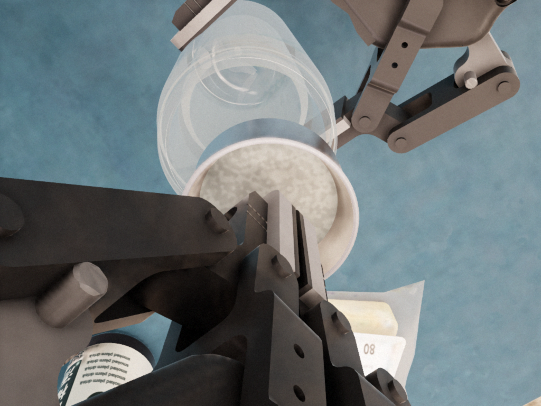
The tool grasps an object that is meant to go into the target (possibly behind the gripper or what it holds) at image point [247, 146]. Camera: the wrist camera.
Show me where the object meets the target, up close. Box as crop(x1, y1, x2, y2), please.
crop(130, 30, 460, 360)
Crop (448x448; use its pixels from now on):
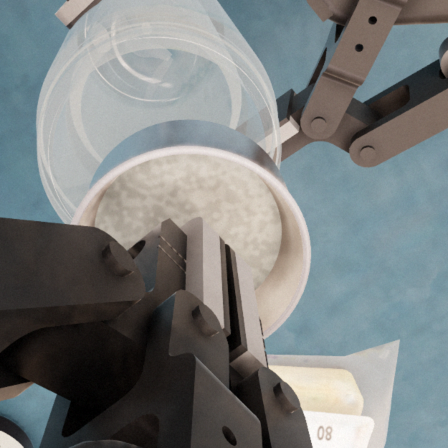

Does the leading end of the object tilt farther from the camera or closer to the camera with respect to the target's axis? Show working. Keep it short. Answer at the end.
If it were straight, the object would be seen about 22° from end-on
It's seen about 25° from end-on
Its back end leans 25 - 22 = 3° farther from the camera, so its leading end points closer to the camera
Answer: closer

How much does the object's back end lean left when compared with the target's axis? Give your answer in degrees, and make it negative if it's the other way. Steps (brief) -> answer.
Leading end at [187, 217]
10 mm back along its center line: [188, 237]
If it were straight, that would be at [190, 234]
The difference has a component of 3.0 px left
At about 4.54 px/mm, that's 3.0 / 4.54 = 0.7 mm
Its back end leans asin(0.7 / 10) = 4° that way, so its leading end points right
Answer: 4

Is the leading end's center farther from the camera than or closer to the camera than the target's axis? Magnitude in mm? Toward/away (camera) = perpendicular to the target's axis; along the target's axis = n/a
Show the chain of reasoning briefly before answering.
Leading end at [187, 217], target at [160, 157]
Gap along the axis ≈ 20.6 mm
Pushed straight in, it lands at [182, 187]
Its miss has a component of 32.8 px farther from the camera
Scale that way ≈ 3.75 px/mm
Offset = 32.8 / 3.75 = 8.7 mm
Answer: farther, 8.7 mm
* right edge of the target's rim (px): [266, 142]
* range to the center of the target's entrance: 19.8 cm
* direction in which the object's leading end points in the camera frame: [-0.01, -0.45, 0.89]
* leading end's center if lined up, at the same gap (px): [162, 185]
